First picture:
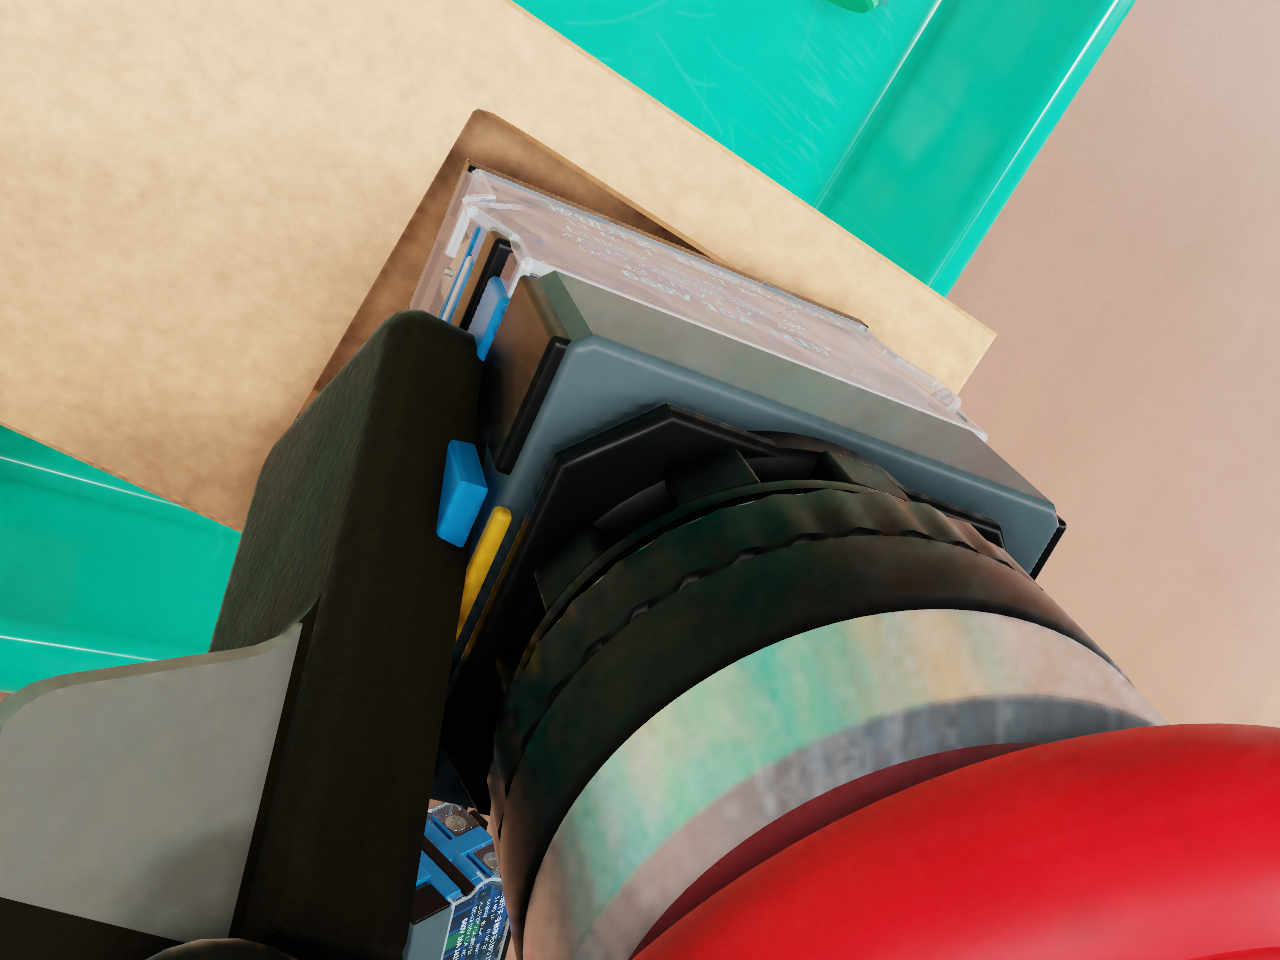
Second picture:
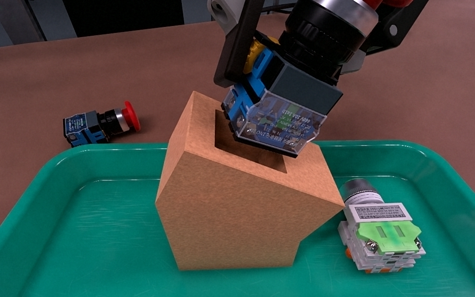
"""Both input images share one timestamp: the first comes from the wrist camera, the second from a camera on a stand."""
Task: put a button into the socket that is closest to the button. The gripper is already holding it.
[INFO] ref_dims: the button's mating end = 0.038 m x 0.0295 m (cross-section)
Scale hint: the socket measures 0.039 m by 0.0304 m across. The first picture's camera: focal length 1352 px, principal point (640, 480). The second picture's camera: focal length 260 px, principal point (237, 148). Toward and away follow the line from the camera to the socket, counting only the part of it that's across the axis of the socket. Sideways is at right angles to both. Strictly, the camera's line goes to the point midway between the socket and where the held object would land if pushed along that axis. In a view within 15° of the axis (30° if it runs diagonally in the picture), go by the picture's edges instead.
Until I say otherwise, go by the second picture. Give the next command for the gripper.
Swing the button's back end 3° to the right and 6° toward the viewer, pivoting on its leading end. Turn it 10° clockwise, as seen from its back end. Then slide it straight in.
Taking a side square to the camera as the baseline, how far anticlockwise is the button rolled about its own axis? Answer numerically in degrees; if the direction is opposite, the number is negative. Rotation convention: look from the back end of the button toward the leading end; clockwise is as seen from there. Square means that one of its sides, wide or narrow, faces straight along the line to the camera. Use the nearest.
35
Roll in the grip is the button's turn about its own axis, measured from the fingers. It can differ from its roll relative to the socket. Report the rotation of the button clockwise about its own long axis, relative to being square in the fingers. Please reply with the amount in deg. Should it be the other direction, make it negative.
-8
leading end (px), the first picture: (599, 405)
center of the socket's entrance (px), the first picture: (583, 387)
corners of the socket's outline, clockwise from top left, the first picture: (478, 102), (852, 342), (671, 625), (285, 436)
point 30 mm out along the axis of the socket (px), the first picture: (698, 513)
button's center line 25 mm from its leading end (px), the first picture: (677, 553)
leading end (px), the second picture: (257, 131)
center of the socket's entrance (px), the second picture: (250, 140)
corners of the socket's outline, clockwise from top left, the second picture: (215, 108), (277, 135), (287, 174), (214, 147)
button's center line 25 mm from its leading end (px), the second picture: (286, 88)
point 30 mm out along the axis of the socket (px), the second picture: (285, 92)
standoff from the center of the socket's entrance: 6.2 mm
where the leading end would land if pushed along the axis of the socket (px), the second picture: (250, 140)
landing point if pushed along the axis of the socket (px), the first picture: (580, 385)
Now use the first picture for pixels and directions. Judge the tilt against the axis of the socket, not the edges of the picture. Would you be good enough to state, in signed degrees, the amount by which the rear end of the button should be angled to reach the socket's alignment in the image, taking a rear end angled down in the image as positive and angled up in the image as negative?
-5°
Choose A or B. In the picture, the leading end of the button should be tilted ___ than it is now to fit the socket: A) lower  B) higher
A
